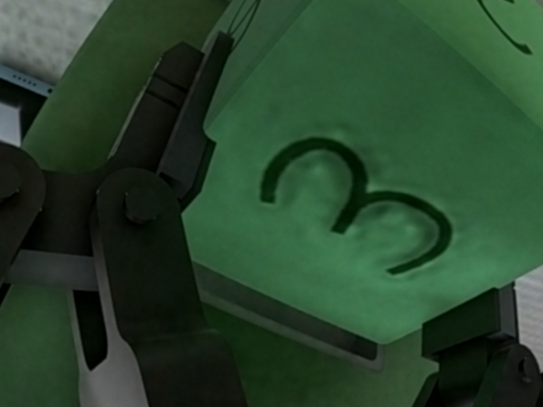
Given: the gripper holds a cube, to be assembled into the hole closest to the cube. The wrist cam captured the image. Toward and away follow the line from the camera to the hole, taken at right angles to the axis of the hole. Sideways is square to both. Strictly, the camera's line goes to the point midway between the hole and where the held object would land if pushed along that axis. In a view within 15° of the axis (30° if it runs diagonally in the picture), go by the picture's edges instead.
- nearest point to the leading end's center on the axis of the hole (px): (318, 192)
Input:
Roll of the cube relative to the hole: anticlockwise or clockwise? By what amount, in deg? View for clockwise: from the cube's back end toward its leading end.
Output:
clockwise, 0.3 degrees
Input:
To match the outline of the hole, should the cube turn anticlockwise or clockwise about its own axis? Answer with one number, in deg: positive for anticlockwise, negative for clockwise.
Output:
0.3
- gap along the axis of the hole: 12.0 mm
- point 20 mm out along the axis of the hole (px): (337, 180)
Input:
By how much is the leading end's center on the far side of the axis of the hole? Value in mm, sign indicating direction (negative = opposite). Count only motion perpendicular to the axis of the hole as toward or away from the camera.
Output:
-8.7
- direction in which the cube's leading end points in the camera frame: [-0.66, 0.46, 0.60]
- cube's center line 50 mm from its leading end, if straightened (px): (431, 83)
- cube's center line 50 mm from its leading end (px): (427, 74)
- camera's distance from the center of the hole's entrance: 15.8 cm
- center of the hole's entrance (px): (292, 210)
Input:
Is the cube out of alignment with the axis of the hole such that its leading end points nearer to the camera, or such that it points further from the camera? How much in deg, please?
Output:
nearer, 1.5 degrees
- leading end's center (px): (287, 186)
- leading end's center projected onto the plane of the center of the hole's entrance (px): (262, 204)
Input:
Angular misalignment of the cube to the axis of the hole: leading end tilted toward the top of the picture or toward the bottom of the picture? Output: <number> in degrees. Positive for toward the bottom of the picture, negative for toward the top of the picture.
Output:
2.5
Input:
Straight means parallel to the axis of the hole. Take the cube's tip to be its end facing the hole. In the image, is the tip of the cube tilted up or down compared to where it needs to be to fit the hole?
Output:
down
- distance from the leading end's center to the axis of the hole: 10.8 mm
